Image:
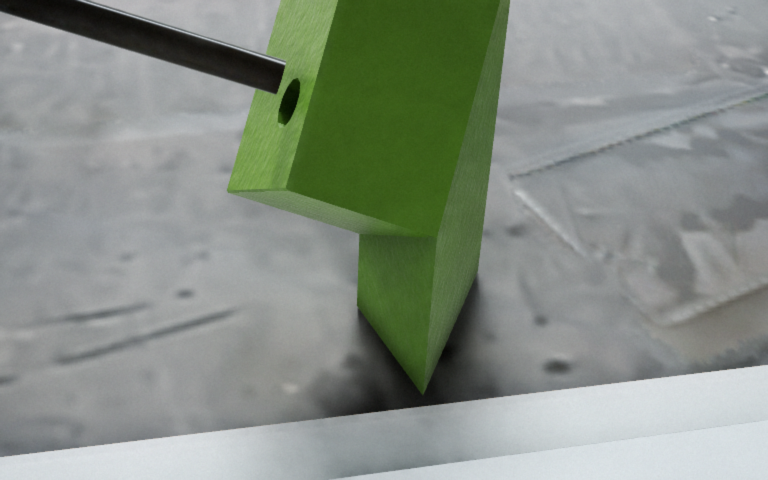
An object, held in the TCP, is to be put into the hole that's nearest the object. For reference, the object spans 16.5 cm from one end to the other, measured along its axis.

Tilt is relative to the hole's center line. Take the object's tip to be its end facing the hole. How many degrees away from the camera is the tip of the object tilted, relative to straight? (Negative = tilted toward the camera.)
-13°
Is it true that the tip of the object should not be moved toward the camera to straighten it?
Yes
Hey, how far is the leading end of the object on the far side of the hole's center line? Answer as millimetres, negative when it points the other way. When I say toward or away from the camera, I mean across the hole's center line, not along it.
-1.3
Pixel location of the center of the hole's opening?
(288, 103)
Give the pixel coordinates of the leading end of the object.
(280, 77)
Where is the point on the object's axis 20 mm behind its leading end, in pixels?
(179, 46)
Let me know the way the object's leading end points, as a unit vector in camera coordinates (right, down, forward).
[0.95, 0.27, 0.18]
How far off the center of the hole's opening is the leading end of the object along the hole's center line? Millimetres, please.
3.5 mm
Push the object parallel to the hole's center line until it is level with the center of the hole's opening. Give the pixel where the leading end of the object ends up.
(297, 83)
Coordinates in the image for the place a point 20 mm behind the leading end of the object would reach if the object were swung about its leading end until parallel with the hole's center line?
(182, 42)
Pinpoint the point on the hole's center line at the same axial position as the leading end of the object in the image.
(272, 97)
